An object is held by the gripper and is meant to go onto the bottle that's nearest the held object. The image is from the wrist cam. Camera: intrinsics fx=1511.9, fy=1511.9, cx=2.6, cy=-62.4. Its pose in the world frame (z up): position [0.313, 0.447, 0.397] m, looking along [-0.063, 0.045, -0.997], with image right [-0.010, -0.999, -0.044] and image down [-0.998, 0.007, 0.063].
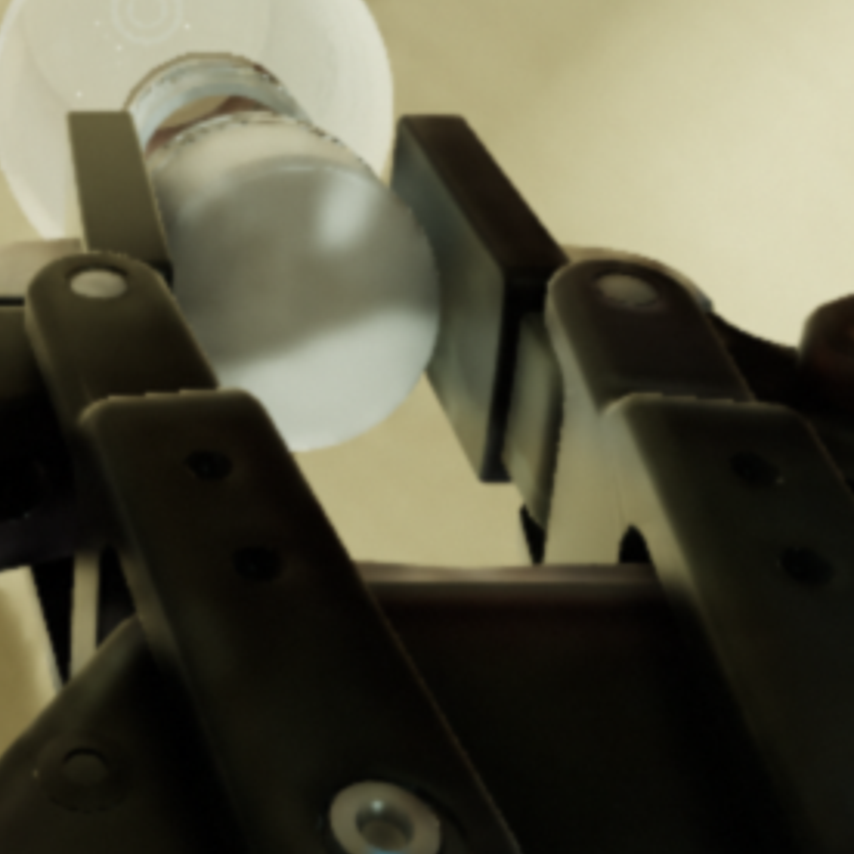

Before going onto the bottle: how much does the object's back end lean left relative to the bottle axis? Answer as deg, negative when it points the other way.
-3
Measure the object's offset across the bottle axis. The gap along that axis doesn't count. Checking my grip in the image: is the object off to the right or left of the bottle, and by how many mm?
Right, 1.1 mm
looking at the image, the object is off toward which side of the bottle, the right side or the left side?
the right side
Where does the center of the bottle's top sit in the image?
[224, 179]
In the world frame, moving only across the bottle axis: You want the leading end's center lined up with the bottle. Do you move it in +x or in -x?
+x
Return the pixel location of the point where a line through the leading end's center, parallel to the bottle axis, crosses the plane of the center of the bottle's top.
[233, 209]
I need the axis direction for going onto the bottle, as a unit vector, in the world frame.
[0.00, 0.00, -1.00]
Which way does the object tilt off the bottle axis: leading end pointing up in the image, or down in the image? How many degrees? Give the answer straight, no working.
3° down
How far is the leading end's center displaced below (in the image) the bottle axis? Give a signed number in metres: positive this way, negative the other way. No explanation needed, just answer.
0.0039
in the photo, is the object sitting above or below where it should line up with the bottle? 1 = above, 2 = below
2
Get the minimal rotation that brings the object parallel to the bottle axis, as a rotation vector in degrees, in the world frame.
[-3, -3, 0]
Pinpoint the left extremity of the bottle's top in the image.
[124, 178]
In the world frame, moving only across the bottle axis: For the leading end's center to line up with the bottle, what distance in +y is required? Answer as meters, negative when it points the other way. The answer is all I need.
0.0011
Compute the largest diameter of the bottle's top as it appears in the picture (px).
198
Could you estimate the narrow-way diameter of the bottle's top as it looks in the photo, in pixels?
193
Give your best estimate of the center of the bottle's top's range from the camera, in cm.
19.7 cm
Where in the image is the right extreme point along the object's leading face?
[394, 253]
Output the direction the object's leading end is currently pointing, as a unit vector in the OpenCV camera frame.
[-0.02, -0.01, 1.00]
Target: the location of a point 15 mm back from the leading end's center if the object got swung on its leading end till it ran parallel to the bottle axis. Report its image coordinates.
[269, 293]
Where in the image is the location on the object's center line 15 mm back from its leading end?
[278, 285]
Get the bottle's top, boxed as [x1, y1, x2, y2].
[125, 81, 323, 276]
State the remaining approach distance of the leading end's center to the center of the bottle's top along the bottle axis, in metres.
Hard to tell from nearly end-on: roughly 0.0070 to 0.0280 m. A side view would help.
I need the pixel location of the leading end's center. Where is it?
[252, 253]
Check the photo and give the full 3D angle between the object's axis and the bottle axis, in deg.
5
